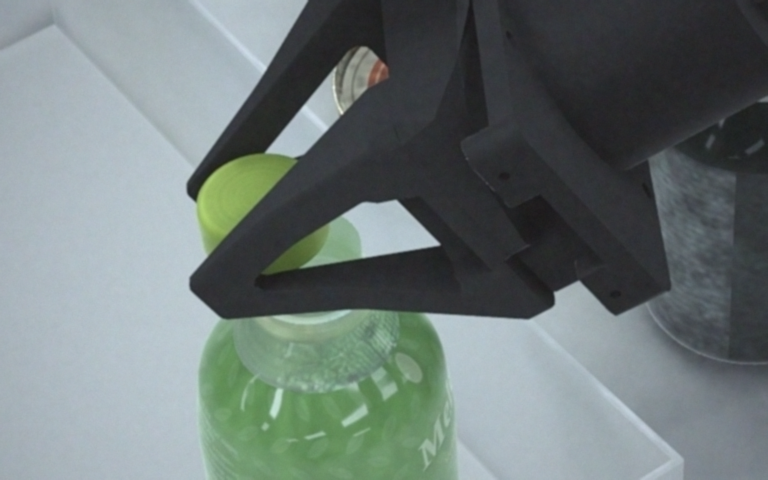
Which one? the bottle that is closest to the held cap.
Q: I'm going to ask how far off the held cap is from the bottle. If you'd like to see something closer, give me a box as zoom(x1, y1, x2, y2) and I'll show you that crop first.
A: zoom(90, 70, 370, 350)
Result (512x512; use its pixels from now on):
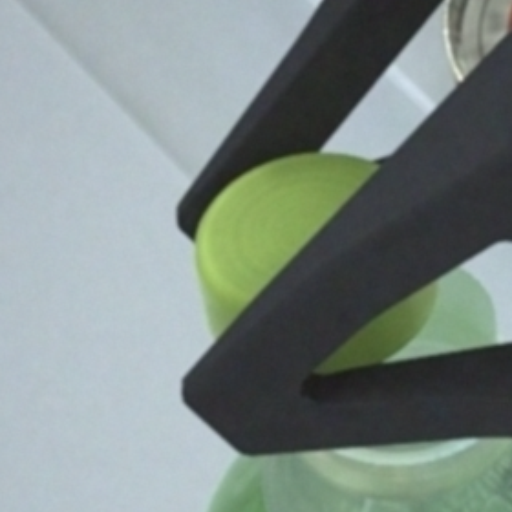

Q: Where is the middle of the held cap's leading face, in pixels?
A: x=321, y=294

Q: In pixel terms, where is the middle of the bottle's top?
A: x=397, y=325

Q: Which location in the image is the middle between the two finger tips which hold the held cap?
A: x=205, y=332

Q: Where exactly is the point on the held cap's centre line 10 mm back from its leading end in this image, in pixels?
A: x=309, y=240

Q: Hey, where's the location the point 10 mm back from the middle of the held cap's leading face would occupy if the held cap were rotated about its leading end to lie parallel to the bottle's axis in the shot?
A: x=314, y=239

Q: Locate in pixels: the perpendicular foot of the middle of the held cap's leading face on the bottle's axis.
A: x=392, y=287

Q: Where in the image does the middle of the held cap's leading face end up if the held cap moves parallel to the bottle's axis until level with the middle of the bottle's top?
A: x=326, y=332

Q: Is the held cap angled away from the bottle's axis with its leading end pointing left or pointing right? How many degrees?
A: right, 3°

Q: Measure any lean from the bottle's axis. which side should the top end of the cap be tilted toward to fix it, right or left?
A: right
